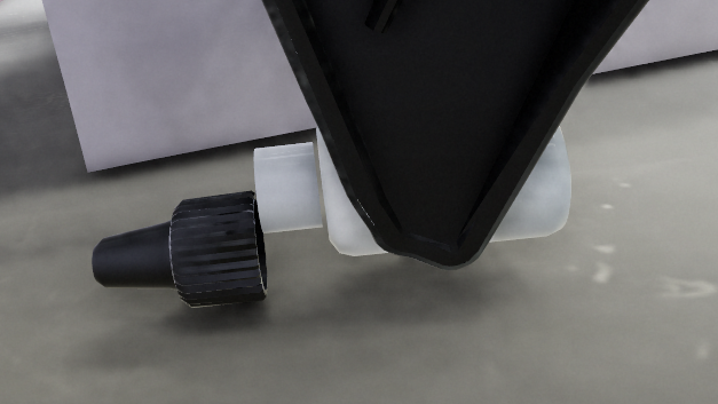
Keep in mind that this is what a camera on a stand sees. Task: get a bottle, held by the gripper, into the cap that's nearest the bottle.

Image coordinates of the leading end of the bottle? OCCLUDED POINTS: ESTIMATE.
[259, 190]

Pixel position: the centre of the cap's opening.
[260, 243]

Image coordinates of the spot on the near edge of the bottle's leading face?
[255, 189]

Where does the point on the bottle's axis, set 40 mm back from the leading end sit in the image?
[547, 158]

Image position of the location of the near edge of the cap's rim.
[256, 245]

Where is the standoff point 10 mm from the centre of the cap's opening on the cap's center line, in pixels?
[329, 235]

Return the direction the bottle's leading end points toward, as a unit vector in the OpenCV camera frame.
[-0.99, 0.12, 0.05]

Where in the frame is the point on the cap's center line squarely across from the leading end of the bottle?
[267, 242]

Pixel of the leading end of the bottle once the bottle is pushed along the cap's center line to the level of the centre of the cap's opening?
[252, 191]

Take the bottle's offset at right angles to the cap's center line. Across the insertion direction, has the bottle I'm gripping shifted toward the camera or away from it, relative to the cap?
It has shifted toward the camera.

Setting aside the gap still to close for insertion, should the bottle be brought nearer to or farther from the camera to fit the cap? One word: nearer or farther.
farther

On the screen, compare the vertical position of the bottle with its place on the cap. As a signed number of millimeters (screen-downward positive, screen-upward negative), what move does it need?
+7.3 mm

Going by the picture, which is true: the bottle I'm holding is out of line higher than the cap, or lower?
higher

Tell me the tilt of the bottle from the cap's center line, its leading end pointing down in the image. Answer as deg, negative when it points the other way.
-1

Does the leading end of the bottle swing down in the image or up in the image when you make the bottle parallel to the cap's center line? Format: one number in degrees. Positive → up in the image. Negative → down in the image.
-1

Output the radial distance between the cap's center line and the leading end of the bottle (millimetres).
8.0 mm
